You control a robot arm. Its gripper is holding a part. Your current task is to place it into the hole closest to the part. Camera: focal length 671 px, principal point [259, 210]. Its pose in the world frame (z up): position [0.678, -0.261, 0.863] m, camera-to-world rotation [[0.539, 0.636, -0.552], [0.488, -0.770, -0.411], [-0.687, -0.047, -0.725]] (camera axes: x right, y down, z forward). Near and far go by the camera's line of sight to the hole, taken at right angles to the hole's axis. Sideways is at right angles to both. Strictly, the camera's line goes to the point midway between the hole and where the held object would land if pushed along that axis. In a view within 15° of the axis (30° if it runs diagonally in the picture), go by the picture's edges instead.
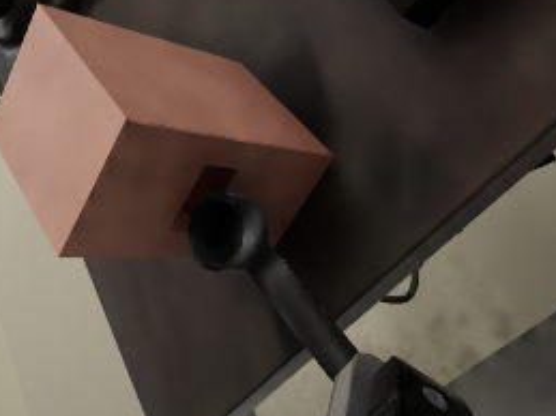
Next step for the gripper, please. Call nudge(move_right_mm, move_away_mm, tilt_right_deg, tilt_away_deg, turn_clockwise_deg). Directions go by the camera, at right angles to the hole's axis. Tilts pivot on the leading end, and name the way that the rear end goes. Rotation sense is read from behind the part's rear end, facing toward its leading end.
nudge(0.3, -1.8, -1, 0, -3)
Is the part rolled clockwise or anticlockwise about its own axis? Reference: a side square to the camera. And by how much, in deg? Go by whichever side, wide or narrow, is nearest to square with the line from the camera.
anticlockwise, 30.1°
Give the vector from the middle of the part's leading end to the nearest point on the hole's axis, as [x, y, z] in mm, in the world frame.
[0.0, 1.2, 1.3]
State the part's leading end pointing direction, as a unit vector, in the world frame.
[-1.00, -0.01, 0.00]
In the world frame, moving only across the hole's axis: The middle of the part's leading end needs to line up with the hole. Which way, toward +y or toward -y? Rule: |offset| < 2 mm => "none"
none
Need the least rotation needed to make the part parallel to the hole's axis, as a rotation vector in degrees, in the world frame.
[0, 0, -1]
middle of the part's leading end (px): [207, 207]
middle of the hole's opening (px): [203, 200]
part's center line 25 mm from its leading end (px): [263, 277]
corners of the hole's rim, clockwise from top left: [205, 164], [238, 169], [200, 232], [168, 231]
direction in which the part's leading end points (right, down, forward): [-0.55, -0.63, 0.56]
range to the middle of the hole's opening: 16.5 cm
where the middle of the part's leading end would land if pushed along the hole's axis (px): [205, 204]
